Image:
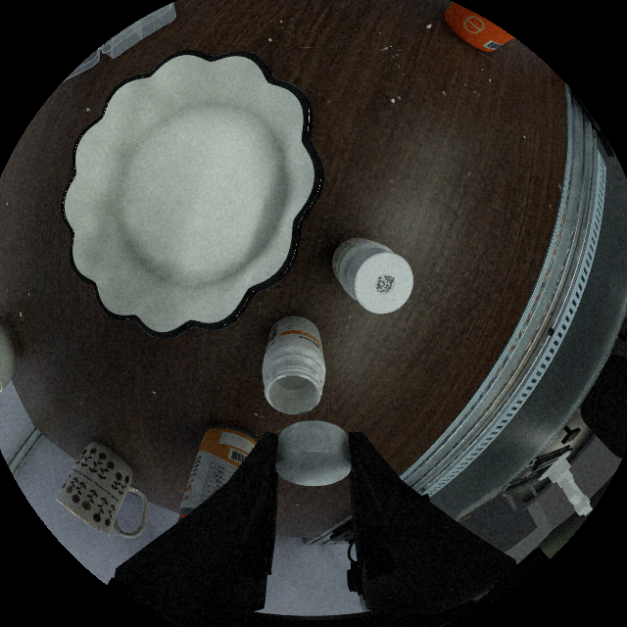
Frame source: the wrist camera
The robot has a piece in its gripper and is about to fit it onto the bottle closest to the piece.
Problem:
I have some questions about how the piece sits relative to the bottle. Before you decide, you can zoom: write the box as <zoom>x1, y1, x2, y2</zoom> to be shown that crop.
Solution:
<zoom>220, 330, 390, 500</zoom>
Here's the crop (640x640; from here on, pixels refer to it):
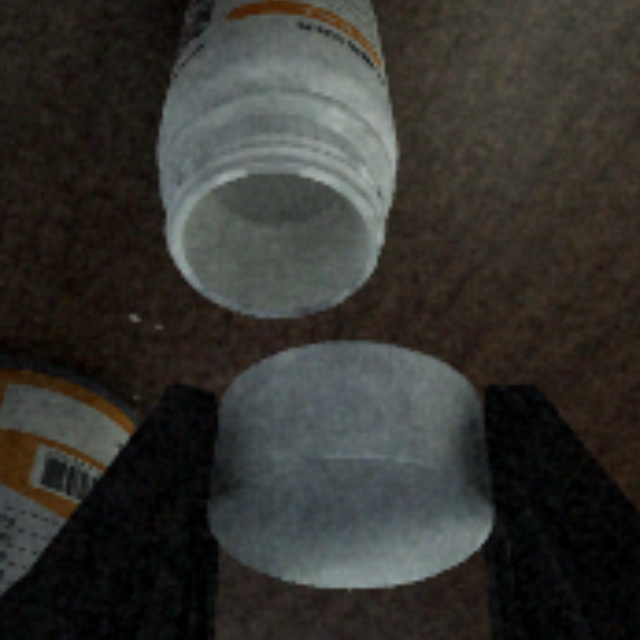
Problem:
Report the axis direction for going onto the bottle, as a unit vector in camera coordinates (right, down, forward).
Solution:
[-0.06, -0.37, 0.93]
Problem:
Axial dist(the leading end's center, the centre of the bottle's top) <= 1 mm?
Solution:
No
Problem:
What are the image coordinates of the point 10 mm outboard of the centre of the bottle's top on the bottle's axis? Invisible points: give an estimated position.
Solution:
[274, 307]
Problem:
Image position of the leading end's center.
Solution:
[351, 423]
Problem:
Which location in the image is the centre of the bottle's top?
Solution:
[275, 247]
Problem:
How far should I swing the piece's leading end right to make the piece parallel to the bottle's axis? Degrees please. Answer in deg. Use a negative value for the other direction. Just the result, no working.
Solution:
-3
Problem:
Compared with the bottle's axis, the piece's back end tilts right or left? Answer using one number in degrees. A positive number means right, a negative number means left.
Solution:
-3
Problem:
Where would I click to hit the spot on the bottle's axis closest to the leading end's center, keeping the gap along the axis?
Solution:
[273, 353]
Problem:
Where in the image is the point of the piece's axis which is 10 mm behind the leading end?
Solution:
[351, 495]
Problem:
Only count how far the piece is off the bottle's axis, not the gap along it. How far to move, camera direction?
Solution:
12.8 mm toward the camera.
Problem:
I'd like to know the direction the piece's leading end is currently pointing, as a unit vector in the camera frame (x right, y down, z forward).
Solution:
[0.00, -0.38, 0.93]
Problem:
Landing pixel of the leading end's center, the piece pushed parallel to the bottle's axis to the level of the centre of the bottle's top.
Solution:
[343, 319]
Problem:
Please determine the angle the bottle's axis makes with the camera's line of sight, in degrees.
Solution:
42
